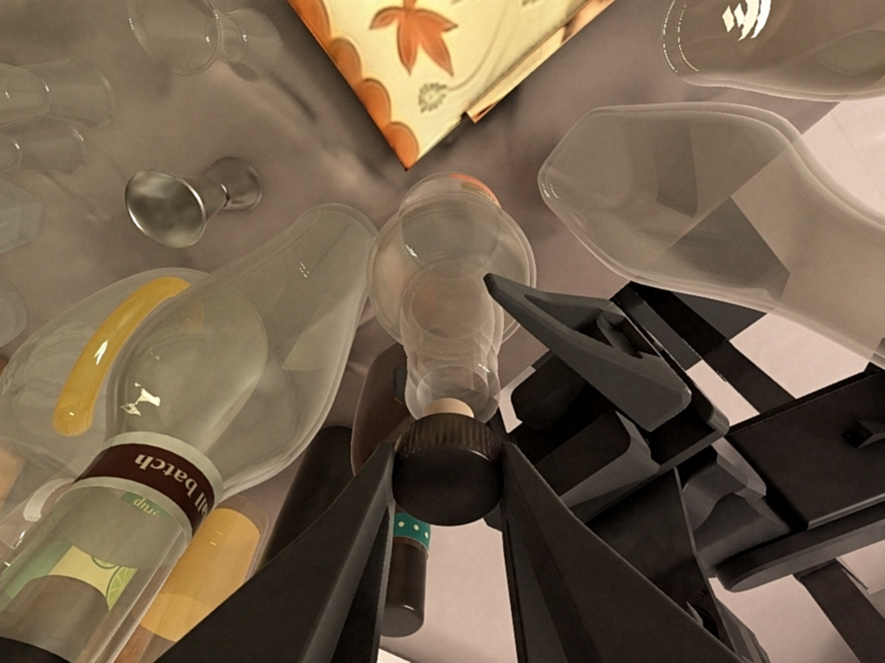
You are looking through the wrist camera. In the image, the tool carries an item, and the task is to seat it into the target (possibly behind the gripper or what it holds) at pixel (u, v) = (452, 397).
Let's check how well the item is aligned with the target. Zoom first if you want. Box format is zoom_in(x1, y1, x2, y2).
zoom_in(350, 360, 530, 540)
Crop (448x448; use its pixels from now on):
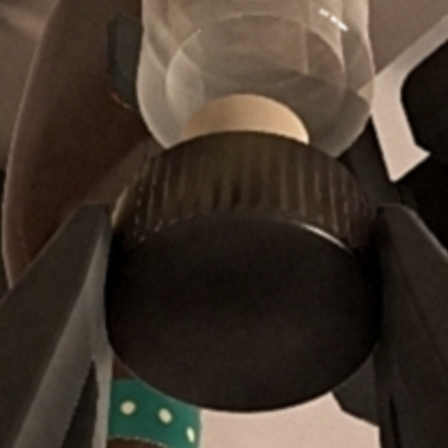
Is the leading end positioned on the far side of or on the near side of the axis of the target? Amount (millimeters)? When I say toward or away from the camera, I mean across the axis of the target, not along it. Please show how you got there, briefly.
Leading end at (243, 141), target at (256, 94)
Gap along the axis ≈ 6.9 mm
Pushed straight in, it lands at (243, 105)
Its miss has a component of 11.2 px to the far side
Scale that way ≈ 6.37 px/mm
Offset = 11.2 / 6.37 = 1.8 mm
Answer: far side, 1.8 mm
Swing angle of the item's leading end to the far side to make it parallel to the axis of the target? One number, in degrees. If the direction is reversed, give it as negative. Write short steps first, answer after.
If it were straight, the item would be seen about 40° from end-on
It's seen about 39° from end-on
Its rear end leans 40 - 39 = 1° to the near side, so its leading end points to the far side
Answer: -1
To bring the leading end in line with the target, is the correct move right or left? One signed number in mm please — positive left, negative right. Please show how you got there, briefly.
Leading end at (243, 141), target at (256, 94)
Gap along the axis ≈ 6.9 mm
Pushed straight in, it lands at (243, 105)
Its miss has a component of 12.6 px left
Scale that way ≈ 7.97 px/mm
Offset = 12.6 / 7.97 = 1.6 mm
Answer: -1.6
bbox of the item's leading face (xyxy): [179, 89, 307, 189]
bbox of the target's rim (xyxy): [165, 17, 347, 164]
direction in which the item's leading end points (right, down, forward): [0.01, -0.46, 0.89]
